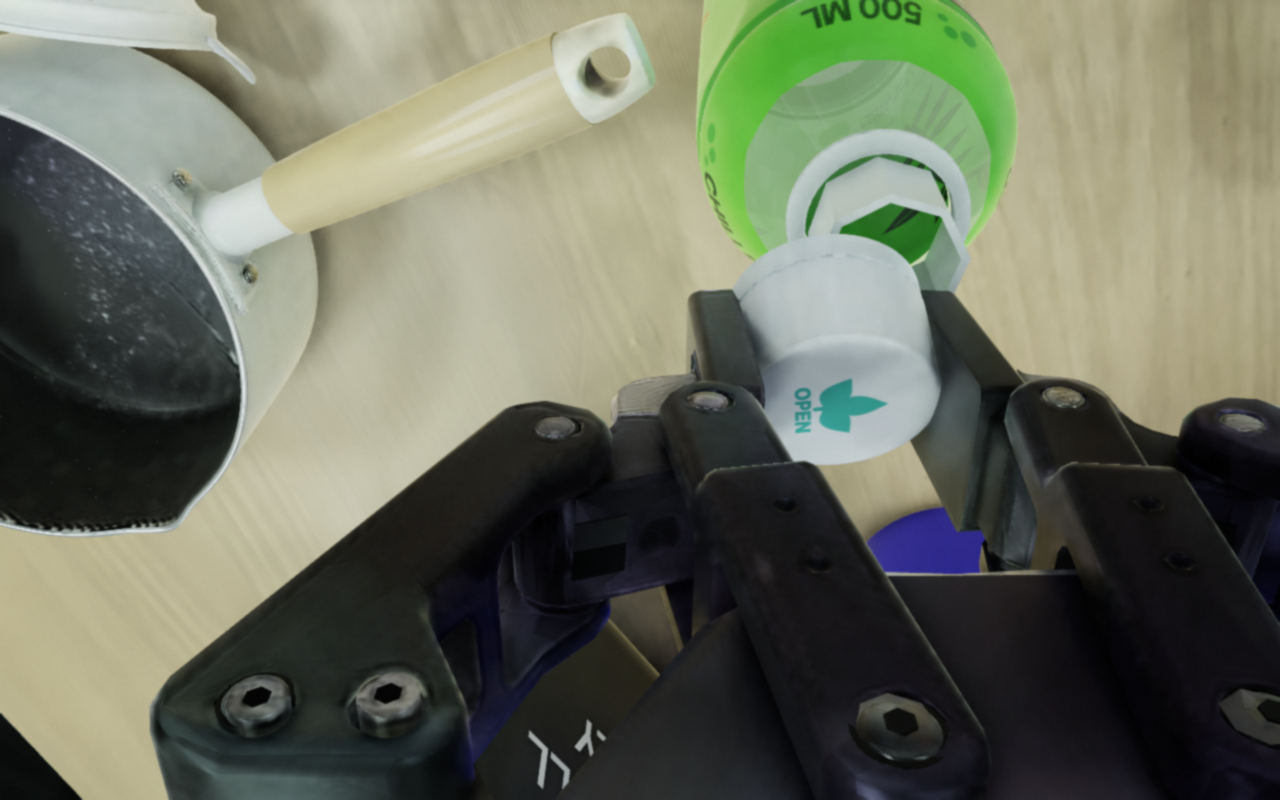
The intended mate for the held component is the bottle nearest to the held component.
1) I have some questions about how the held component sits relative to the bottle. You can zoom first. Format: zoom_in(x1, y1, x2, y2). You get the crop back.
zoom_in(490, 50, 1000, 560)
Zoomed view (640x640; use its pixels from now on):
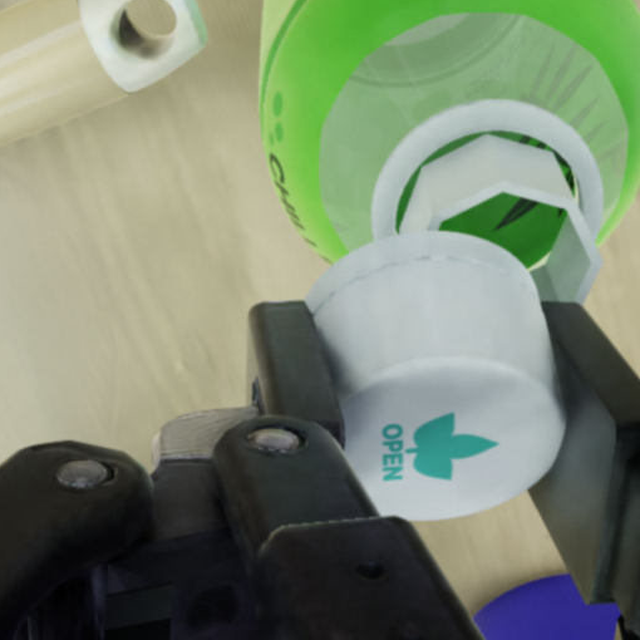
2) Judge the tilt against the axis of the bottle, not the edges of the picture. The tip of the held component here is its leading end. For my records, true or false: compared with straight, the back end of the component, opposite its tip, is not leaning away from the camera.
False
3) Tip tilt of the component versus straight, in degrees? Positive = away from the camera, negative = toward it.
-19°
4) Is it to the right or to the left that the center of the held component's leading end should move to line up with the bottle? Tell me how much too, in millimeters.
11.8 mm right
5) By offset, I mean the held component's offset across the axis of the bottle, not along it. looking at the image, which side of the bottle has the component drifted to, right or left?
left
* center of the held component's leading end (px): (417, 319)
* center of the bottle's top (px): (503, 271)
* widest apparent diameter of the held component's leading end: 241 px
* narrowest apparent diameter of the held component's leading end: 165 px
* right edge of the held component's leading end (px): (538, 292)
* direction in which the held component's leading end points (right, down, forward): [0.00, -0.78, 0.63]
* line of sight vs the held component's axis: 47 deg
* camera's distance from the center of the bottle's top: 17.7 cm
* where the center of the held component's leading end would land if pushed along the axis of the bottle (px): (411, 286)
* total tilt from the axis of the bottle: 19 deg
